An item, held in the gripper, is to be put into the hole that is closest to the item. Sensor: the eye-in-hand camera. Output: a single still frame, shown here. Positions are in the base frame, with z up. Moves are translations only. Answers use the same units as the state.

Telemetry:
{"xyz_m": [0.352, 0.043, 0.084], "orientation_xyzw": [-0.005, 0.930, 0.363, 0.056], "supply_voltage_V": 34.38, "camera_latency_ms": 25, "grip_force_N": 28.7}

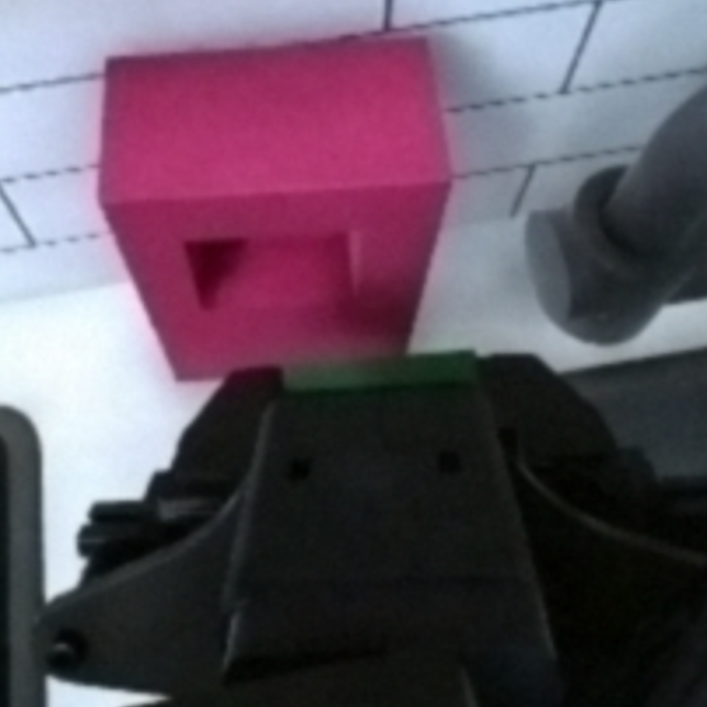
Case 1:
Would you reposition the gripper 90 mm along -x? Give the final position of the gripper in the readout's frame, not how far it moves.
[0.262, 0.043, 0.084]
